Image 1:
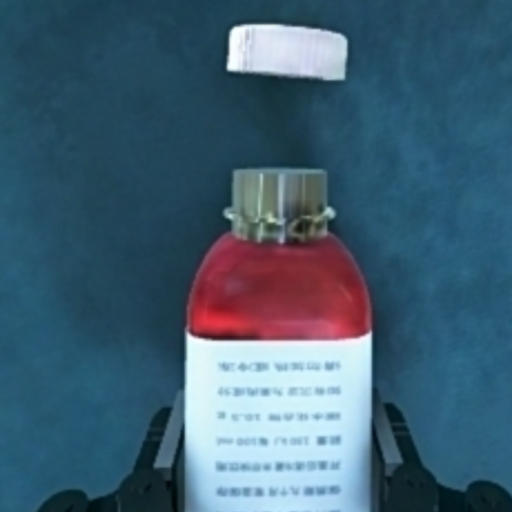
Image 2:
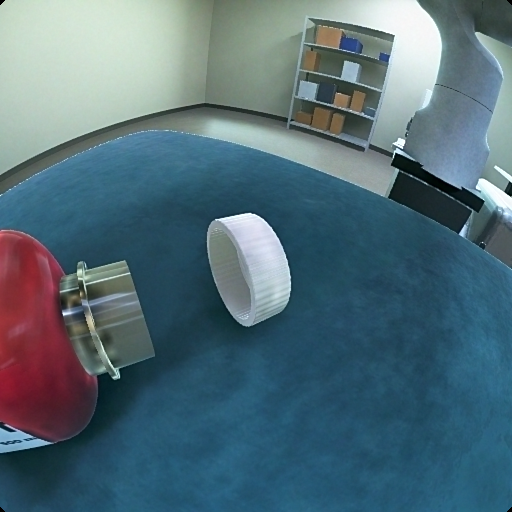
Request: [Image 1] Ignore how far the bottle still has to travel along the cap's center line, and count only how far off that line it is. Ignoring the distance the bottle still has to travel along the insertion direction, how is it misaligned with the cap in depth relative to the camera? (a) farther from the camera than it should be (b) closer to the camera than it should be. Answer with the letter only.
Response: a
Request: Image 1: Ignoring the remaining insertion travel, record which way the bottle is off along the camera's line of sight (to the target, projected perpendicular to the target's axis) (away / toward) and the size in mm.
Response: Away, 2 mm
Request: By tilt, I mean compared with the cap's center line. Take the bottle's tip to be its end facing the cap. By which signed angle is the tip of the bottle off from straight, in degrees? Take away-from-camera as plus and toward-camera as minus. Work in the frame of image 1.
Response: +7°
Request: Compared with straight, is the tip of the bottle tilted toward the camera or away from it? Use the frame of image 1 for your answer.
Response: The tip is tilted 7° away from the camera.
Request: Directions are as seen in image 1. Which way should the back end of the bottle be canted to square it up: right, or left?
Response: It should be canted left.
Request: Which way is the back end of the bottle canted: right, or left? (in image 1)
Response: It's canted right.
